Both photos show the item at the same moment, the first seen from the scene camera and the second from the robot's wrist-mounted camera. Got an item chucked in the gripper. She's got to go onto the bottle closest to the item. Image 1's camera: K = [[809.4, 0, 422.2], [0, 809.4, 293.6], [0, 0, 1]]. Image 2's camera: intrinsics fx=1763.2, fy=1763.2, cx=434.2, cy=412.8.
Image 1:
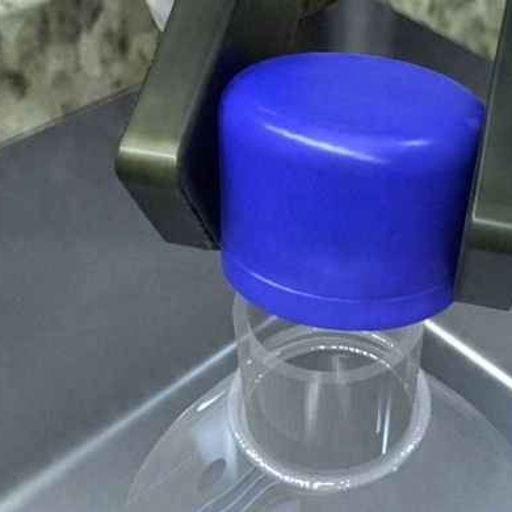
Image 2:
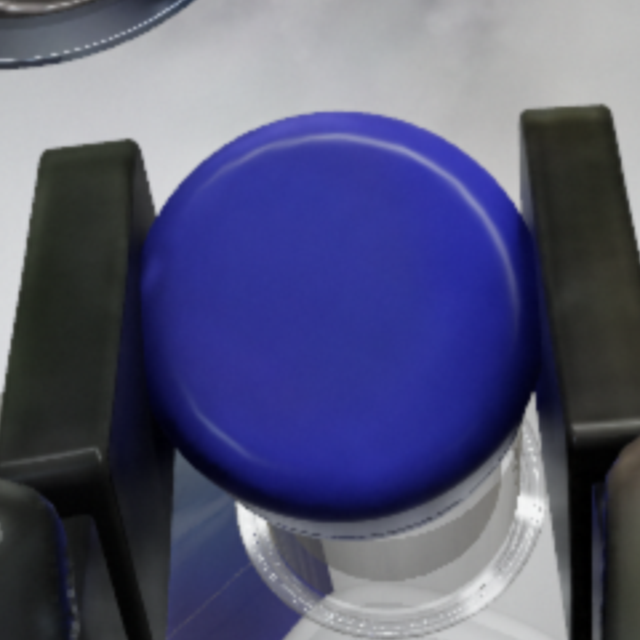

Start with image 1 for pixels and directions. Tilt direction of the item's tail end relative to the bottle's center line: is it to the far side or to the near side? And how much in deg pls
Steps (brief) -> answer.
If it were straight, the item would be seen about 45° from end-on
It's seen about 59° from end-on
Its tail end leans 59 - 45 = 14° to the far side, so its leading end points to the near side
Final answer: far side, 14°
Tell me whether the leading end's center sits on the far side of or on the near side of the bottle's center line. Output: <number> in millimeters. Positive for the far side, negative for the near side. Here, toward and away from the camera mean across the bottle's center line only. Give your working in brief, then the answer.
Image 1: leading end at (345, 261), bottle at (330, 306)
Image 2: leading end at (351, 360), bottle at (379, 403)
Let g be the gap along the axis, d the offset away from image 1's camera, and s the offset to the right in image 1
s ≈ 1.7 mm
In image 1 it looks 5.5 mm out along the axis: 0.67 g + 0.75 d - 0.01 s = 5.5
In image 2 it looks 3.8 mm out along the axis: 0.4 g - 0.91 d - 0.14 s = 3.8
Solving: g = 8.8 mm, d = -0.5 mm
Final answer: -0.5
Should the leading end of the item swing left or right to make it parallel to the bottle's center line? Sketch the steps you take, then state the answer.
Leading end at (345, 261)
20 mm back along its center line: (359, 106)
If it were straight, that would be at (350, 127)
The difference has a component of 8.7 px right
At about 9.31 px/mm, that's 8.7 / 9.31 = 0.9 mm
Its tail end leans asin(0.9 / 20) = 3° that way, so its leading end points left
Final answer: right
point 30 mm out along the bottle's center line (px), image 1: (334, 115)
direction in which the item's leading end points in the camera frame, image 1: [-0.13, 0.84, 0.53]
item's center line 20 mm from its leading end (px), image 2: (337, 310)
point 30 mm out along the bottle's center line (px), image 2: (353, 236)
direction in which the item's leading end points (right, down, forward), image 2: [0.00, 0.15, 0.99]
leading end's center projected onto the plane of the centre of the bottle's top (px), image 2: (359, 403)
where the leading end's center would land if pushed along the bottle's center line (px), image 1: (343, 309)
